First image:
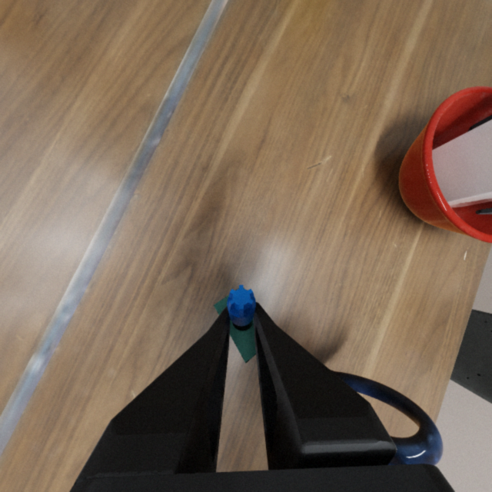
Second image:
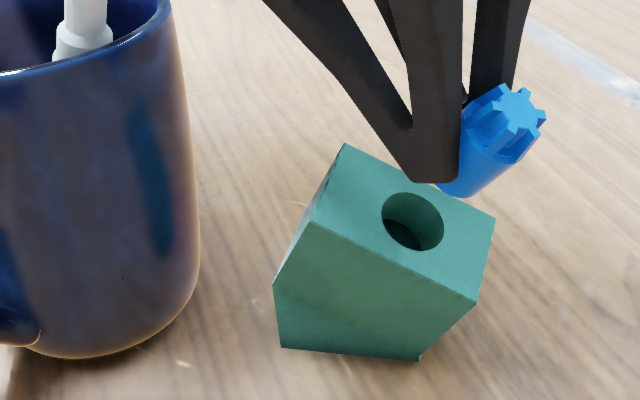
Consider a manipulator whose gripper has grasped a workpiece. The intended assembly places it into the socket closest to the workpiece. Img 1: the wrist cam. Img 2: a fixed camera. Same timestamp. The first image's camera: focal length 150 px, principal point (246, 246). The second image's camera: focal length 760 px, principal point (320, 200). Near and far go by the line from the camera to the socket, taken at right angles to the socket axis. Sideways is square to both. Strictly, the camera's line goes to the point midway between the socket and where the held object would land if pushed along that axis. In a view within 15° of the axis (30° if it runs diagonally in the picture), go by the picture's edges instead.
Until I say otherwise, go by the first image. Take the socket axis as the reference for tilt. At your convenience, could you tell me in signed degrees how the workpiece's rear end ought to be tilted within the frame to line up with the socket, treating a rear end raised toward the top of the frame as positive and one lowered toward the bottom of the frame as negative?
-7.8°
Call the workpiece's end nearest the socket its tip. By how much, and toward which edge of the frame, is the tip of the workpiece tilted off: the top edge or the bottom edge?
7.8° toward the bottom edge
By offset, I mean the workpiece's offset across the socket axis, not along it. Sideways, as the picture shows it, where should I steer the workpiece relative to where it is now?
Further right
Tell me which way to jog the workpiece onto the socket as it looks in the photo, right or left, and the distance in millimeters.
Right, 0.6 millimeters
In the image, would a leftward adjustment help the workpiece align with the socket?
No
